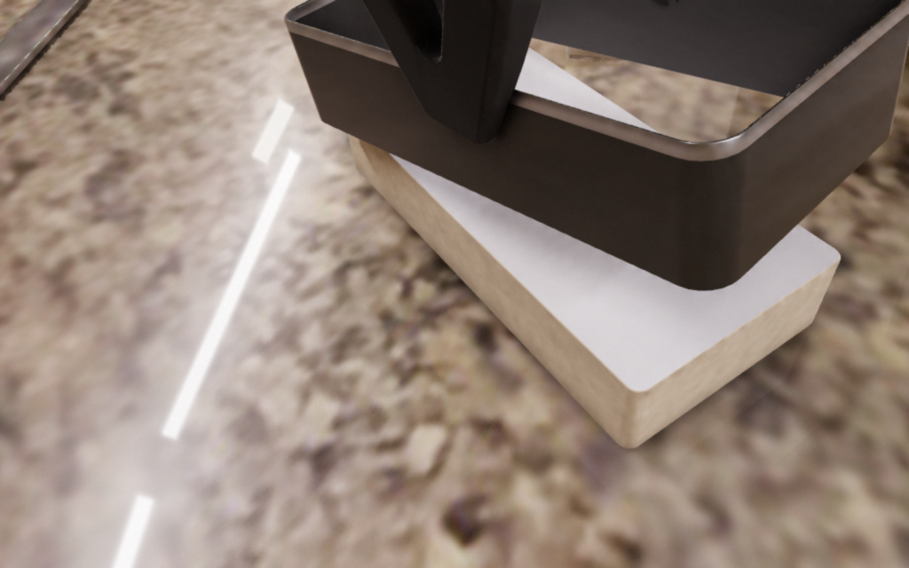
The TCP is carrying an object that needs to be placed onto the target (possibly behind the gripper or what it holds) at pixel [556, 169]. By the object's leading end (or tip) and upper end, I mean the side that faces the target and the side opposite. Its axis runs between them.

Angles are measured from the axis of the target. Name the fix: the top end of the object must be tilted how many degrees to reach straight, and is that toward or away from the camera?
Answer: 6 degrees toward the camera
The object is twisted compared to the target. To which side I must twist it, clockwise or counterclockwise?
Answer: Clockwise
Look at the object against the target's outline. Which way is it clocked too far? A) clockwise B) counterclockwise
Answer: B
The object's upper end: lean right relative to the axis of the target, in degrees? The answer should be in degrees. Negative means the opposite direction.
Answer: -8
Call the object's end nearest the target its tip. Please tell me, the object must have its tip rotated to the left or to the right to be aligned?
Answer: To the left.
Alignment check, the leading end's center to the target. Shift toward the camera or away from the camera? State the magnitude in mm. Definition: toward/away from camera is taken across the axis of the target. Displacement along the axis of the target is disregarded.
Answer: 0.1 mm away
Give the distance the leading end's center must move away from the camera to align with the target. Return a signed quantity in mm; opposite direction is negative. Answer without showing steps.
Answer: 0.1
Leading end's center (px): [558, 120]
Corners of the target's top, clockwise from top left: [336, 104], [507, 30], [850, 256], [636, 401]
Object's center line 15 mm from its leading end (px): [548, 47]
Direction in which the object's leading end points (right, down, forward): [0.21, 0.74, 0.64]
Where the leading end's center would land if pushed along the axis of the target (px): [557, 169]
